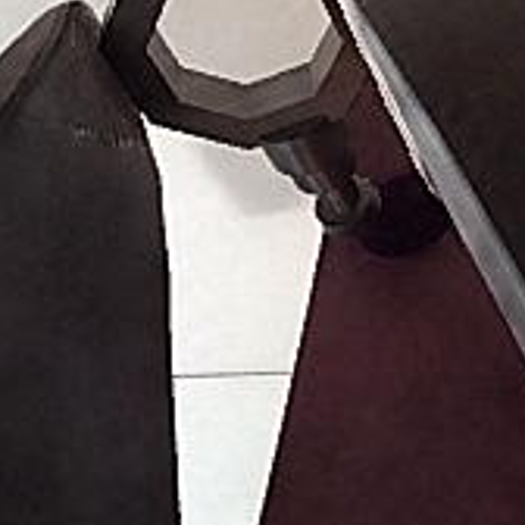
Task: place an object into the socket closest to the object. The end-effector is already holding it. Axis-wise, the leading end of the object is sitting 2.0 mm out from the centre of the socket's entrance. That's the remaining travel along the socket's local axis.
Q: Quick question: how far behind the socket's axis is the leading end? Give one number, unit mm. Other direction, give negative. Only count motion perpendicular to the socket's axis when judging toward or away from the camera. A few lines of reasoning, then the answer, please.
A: Leading end at (360, 226), socket at (405, 214)
Gap along the axis ≈ 2.0 mm
Pushed straight in, it lands at (367, 238)
Its miss has a component of 1.7 px toward the viewer
Scale that way ≈ 7.59 px/mm
Offset = 1.7 / 7.59 = 0.2 mm
So: -0.2
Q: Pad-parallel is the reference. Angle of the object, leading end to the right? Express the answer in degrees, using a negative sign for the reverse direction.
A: 0
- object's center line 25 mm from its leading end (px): (249, 38)
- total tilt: 1 degree
